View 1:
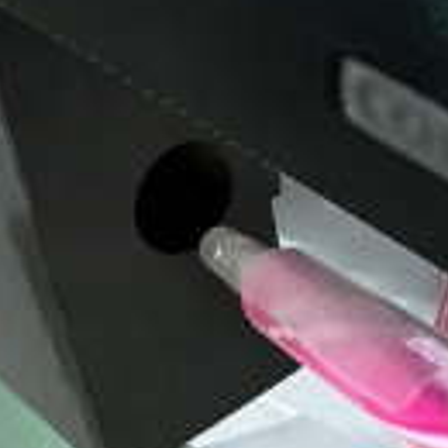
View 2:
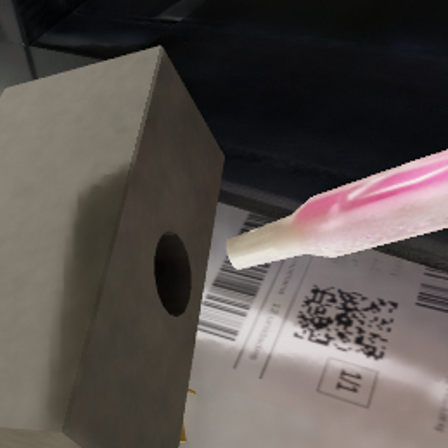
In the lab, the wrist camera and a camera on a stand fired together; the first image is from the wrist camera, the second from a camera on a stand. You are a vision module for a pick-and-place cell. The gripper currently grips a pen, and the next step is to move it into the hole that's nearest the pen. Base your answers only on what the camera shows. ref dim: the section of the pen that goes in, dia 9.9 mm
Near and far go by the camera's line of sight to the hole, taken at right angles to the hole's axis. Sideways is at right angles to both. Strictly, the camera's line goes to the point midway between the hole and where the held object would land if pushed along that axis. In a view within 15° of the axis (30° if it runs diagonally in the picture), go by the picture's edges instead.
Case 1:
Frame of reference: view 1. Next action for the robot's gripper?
Tilt the pen's tail end 12° away from the viewer, pivoting on its leading end. Shift the pen 3.0 mm toward the top of the picture and 2.8 mm away from the viewer. Then push it straight in.
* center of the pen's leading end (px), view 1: [219, 247]
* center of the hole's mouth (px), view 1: [185, 198]
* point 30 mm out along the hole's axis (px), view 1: [344, 287]
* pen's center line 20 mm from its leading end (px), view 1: [304, 305]
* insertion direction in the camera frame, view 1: [-0.58, -0.33, 0.75]
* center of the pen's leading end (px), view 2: [233, 254]
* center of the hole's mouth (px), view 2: [173, 273]
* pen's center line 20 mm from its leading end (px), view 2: [354, 217]
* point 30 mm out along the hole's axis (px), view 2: [350, 261]
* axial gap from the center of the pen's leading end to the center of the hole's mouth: 12.7 mm
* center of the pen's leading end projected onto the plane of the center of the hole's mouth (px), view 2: [164, 259]
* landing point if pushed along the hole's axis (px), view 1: [158, 211]
